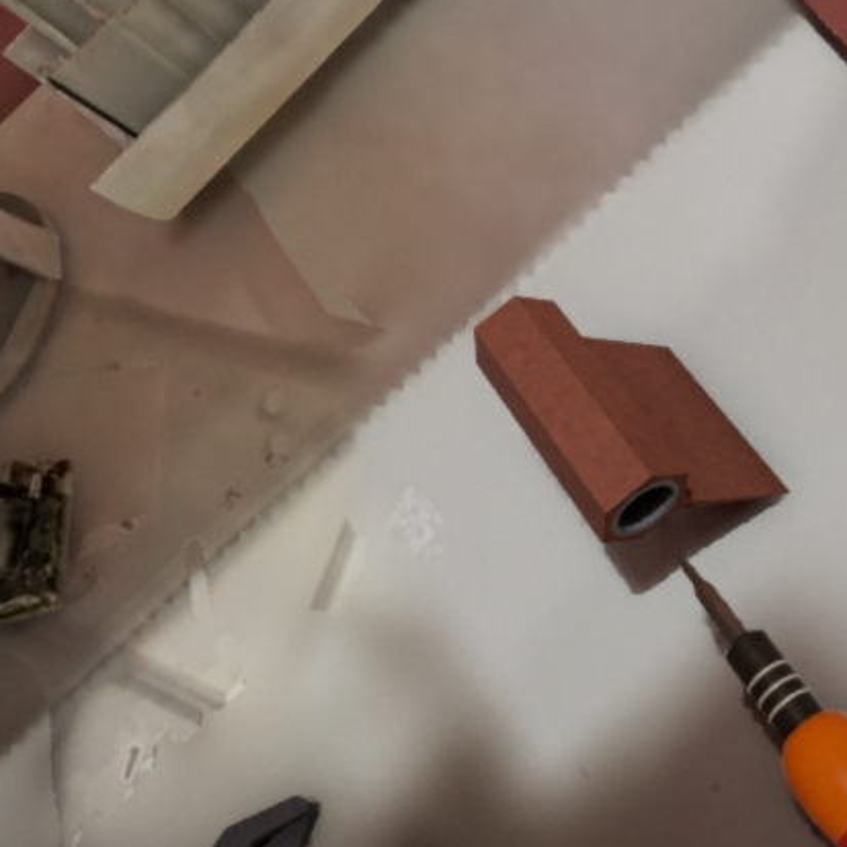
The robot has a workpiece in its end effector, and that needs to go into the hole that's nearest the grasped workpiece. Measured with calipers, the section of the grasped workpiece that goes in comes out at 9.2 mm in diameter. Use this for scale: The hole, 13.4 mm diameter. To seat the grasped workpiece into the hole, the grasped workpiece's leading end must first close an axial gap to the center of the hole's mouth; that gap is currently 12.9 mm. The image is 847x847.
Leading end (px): x=680, y=557
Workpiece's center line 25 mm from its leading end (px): x=751, y=654
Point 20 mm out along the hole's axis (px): x=701, y=583
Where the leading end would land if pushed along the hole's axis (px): x=645, y=510
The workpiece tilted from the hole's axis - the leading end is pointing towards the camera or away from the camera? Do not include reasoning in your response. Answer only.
Away
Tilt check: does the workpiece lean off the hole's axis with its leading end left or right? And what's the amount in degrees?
0.0°
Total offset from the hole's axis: 0 mm
